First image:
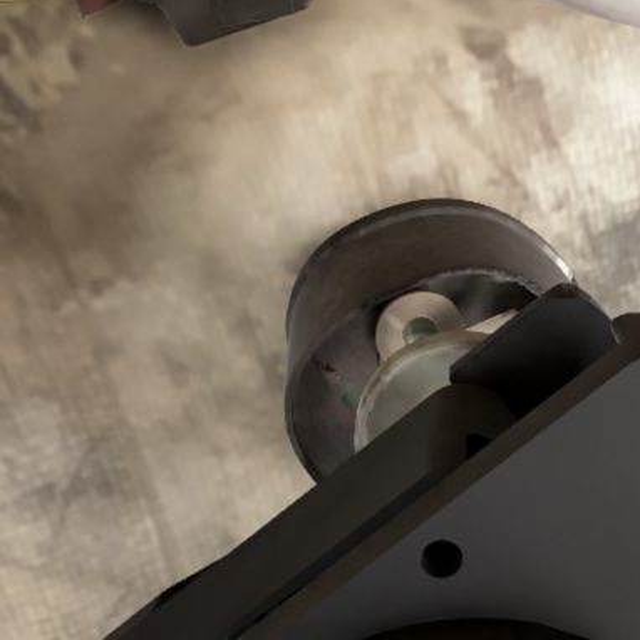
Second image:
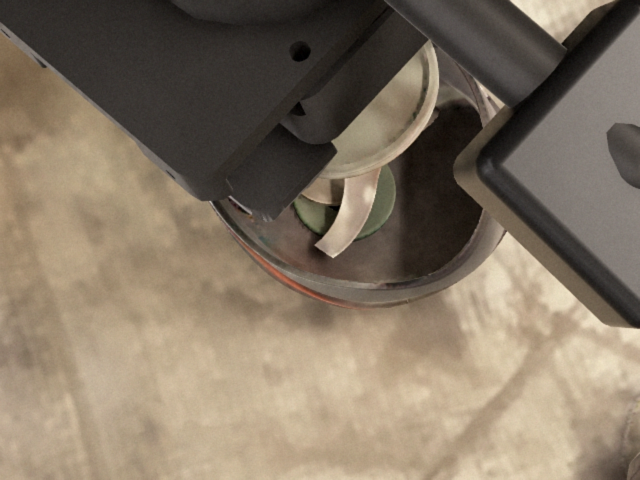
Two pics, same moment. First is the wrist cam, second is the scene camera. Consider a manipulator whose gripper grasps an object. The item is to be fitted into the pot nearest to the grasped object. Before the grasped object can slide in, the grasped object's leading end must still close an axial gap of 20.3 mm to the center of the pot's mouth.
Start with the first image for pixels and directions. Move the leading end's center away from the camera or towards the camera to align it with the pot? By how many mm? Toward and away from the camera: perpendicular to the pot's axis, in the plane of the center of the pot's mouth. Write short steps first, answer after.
The first image: leading end at x=460, y=425, pot at x=448, y=415
The second image: leading end at x=342, y=87, pot at x=348, y=150
Let g be the gap along the axis, d the offset away from the first image's camera, and s the offset to the right in the first image
s ≈ 1.6 mm
In the first image it looks 2.8 mm out along the axis: 0.52 g + 0.86 d - 0.01 s = 2.8
In the second image it looks 13.9 mm out along the axis: 0.31 g - 0.74 d + 0.59 s = 13.9
Solving: g = 20.3 mm, d = -9.0 mm
=> 9.0 mm away
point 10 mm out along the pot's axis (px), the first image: x=457, y=437
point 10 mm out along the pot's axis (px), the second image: x=351, y=137
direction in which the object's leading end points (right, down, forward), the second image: [0.11, 0.23, 0.97]
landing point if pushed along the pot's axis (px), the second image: x=337, y=115
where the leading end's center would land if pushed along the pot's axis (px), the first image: x=442, y=381
